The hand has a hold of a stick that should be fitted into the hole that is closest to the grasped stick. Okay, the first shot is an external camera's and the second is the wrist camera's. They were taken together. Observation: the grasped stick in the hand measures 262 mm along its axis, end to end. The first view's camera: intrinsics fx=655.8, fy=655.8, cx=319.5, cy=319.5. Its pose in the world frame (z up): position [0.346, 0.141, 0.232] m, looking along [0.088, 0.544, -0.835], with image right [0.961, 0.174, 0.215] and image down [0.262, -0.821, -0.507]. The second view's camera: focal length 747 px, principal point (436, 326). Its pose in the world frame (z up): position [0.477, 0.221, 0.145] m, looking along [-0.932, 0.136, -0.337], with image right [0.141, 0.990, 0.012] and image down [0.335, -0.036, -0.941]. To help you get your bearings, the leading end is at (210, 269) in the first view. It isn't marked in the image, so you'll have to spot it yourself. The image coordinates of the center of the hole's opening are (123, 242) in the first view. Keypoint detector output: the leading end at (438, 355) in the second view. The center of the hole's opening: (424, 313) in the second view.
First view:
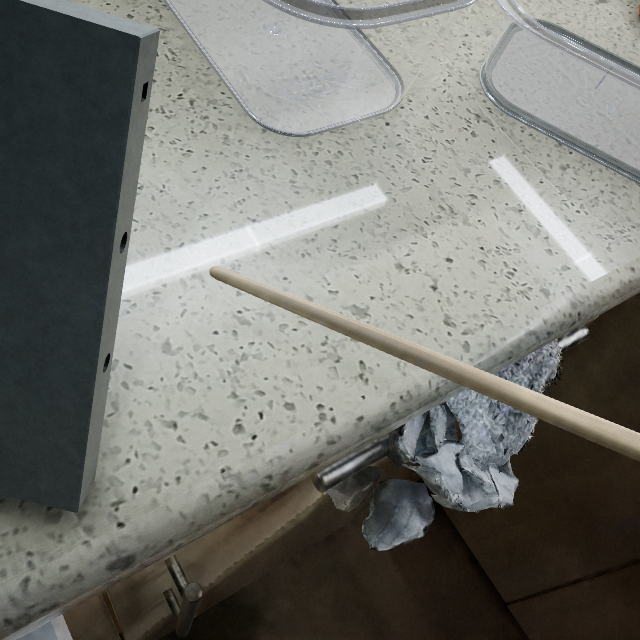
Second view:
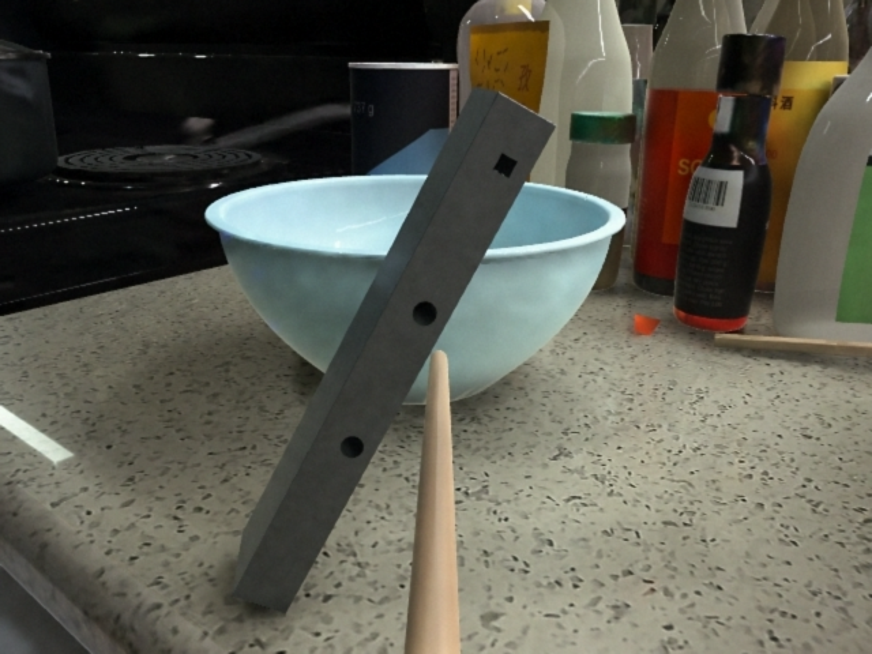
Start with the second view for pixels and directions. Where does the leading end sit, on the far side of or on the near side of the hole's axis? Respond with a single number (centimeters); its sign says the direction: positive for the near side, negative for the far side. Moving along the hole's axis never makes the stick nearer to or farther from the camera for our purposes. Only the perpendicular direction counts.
-0.1
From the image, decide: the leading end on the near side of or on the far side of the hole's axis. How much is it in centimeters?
far side, 0.1 cm
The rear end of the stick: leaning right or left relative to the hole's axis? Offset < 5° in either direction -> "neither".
left
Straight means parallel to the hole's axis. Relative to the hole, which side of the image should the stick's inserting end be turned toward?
Left
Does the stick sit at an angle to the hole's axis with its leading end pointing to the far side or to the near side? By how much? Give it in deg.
far side, 3°
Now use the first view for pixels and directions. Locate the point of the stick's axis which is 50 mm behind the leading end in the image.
(381, 340)
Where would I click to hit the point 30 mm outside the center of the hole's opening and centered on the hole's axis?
(233, 272)
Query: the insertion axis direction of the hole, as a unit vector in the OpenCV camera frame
[-0.96, -0.26, -0.09]
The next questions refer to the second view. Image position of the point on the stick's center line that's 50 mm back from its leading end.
(436, 476)
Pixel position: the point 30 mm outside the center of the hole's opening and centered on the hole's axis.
(443, 360)
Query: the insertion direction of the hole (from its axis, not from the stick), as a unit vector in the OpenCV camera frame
[-0.14, -0.34, 0.93]
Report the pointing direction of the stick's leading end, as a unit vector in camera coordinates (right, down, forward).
[0.01, -0.33, 0.94]
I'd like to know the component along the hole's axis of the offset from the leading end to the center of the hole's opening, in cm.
2.4 cm
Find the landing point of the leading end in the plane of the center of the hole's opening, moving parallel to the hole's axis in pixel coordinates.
(424, 319)
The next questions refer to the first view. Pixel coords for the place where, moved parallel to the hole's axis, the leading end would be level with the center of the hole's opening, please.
(123, 245)
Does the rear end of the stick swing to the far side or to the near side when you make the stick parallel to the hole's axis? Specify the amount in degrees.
far side, 5°
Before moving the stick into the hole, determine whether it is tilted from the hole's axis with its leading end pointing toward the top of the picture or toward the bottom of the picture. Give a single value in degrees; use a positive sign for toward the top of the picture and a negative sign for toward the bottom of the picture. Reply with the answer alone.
7
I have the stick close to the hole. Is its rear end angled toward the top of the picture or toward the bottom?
Bottom
